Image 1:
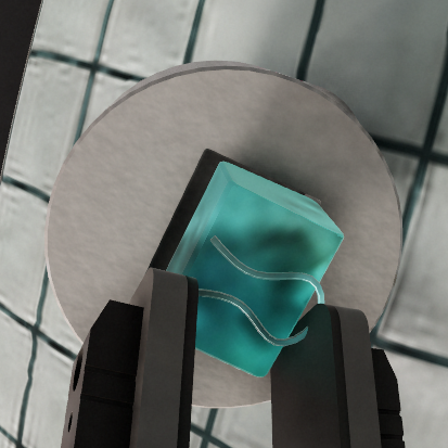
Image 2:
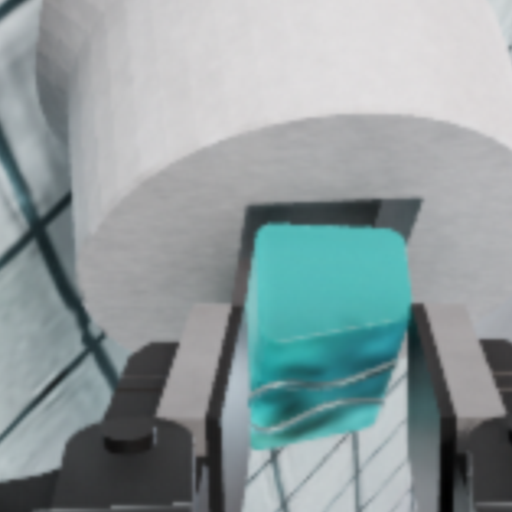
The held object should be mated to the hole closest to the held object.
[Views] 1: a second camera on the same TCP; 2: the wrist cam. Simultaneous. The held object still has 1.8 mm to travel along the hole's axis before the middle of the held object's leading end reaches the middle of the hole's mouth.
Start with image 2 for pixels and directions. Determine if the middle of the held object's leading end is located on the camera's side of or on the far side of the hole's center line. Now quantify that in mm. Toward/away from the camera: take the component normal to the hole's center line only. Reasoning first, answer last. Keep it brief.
Image 2: leading end at (316, 286), hole at (319, 268)
Image 1: leading end at (234, 247), hole at (227, 251)
Let g be the gap along the axis, d the offset away from image 2's camera, and s the offset to the right in image 2
s ≈ -0.8 mm
In image 2 it looks 2.4 mm out along the axis: 0.84 g + 0.54 d = 2.4
In image 1 it looks -0.5 mm out along the axis: 0.32 g - 0.86 d - 0.4 s = -0.5
Solving: g = 1.8 mm, d = 1.6 mm
So: 1.6 mm to the far side
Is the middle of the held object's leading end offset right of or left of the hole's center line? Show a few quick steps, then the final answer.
Leading end at (316, 286), hole at (319, 268)
Gap along the axis ≈ 1.8 mm
Pushed straight in, it lands at (314, 275)
Its miss has a component of 5.7 px left
Scale that way ≈ 7.03 px/mm
Offset = 5.7 / 7.03 = 0.8 mm
So: Left
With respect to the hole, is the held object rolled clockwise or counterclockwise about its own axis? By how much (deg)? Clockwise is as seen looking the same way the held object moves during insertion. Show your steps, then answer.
Across its leading end, its midline runs from (248, 283) to (384, 288)
Matched to the hole, that would run from (248, 283) to (384, 288)
So it's rolled about 0°
So: 0 degrees
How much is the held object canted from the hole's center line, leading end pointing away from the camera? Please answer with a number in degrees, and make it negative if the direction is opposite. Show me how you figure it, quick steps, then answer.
If it were straight, the held object would be seen about 58° from end-on
It's seen about 54° from end-on
Its back end leans 58 - 54 = 4° towards the camera, so its leading end points away from the camera
So: 4
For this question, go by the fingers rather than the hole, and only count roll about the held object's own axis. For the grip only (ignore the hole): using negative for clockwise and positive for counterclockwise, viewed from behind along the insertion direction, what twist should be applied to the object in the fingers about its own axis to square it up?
8°
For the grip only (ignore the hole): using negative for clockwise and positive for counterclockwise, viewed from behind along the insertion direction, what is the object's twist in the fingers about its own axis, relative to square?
-8°
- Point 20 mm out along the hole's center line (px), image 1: (236, 290)
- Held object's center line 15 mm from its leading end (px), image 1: (248, 282)
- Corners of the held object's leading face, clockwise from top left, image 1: (219, 157), (315, 199), (247, 326), (153, 292)
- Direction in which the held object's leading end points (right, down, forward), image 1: [-0.17, -0.21, 0.96]
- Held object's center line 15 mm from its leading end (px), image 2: (322, 376)
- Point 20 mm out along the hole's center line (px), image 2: (342, 393)
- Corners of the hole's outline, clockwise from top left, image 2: (246, 204), (423, 197), (380, 321), (227, 330)
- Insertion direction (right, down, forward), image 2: [-0.13, -0.83, 0.54]
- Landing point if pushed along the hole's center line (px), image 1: (233, 244)
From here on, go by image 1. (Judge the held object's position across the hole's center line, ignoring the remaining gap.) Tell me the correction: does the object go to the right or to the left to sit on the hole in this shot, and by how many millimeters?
To the left, 1.4 millimeters
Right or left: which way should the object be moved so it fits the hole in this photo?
left
